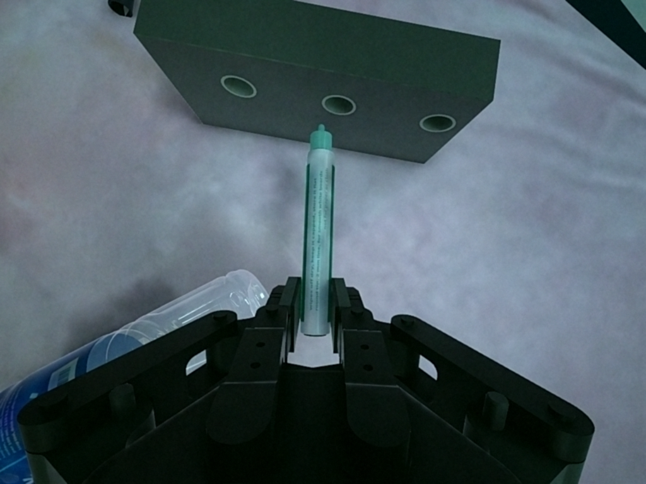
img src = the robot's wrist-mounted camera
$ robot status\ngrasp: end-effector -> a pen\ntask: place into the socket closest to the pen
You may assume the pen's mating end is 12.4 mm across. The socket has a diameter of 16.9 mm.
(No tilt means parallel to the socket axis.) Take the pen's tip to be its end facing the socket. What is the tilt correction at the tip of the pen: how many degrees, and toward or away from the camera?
5° toward the camera
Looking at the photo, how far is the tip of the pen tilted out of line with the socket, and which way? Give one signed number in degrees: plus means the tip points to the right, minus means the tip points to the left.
-8°
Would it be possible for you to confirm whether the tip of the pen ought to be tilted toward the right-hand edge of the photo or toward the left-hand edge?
It ought to be tilted toward the right-hand edge.
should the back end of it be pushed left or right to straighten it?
left
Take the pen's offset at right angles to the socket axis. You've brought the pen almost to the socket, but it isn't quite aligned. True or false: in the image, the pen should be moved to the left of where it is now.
False
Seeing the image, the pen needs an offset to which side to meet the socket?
The right
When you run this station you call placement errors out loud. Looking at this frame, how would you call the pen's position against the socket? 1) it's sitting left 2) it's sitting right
1
